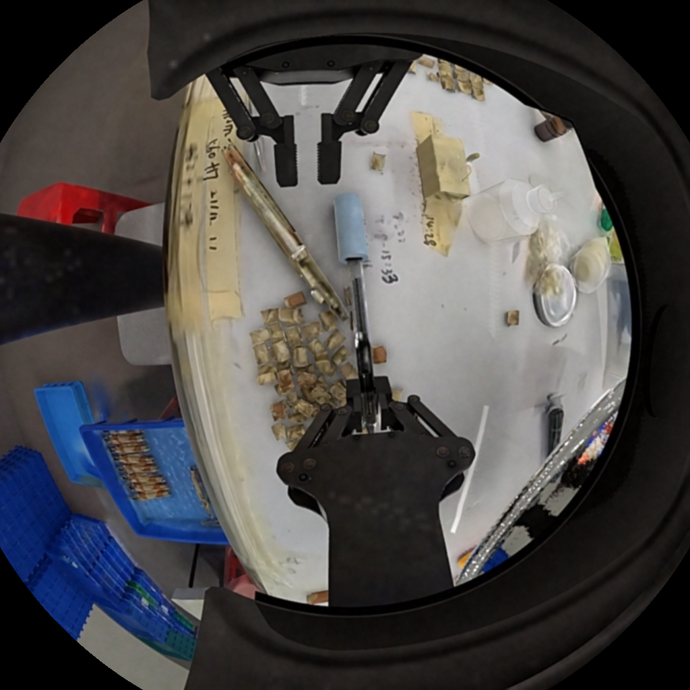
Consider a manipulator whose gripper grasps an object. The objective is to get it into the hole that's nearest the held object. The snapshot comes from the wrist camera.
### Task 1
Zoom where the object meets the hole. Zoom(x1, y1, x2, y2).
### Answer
zoom(290, 240, 390, 340)
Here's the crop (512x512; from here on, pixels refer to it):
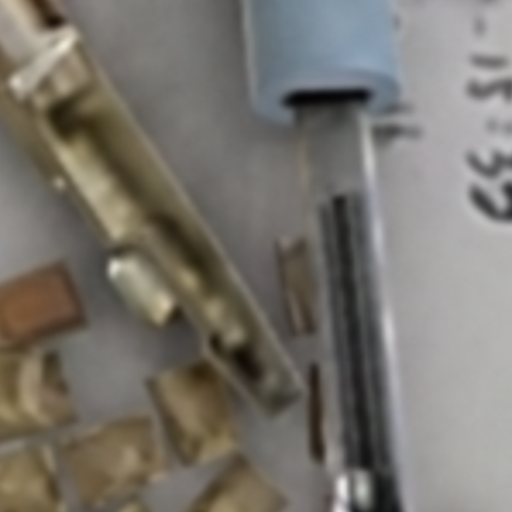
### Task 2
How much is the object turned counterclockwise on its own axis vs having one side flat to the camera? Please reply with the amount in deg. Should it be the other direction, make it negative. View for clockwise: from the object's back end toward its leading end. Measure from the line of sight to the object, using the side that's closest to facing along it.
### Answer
1
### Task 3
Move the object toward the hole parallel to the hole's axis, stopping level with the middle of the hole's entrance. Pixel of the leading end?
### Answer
(329, 104)
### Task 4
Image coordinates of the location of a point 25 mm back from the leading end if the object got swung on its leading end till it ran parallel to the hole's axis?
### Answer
(348, 285)
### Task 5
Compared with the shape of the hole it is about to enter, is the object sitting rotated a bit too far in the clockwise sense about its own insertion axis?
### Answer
No
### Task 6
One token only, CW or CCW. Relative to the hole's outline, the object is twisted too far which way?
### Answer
CCW
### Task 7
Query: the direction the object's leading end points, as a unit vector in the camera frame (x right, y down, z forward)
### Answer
[-0.09, -0.99, 0.08]
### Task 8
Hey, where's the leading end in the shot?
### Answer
(330, 110)
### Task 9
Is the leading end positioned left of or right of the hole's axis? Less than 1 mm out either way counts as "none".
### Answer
none
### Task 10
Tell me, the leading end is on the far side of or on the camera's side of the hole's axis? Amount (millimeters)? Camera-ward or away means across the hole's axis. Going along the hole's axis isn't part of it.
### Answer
2.2 mm to the far side
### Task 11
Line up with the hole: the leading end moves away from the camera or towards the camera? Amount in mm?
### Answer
2.2 mm towards
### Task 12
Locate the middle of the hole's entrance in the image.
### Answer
(327, 98)
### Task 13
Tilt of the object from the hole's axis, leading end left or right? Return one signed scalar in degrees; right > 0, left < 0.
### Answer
0
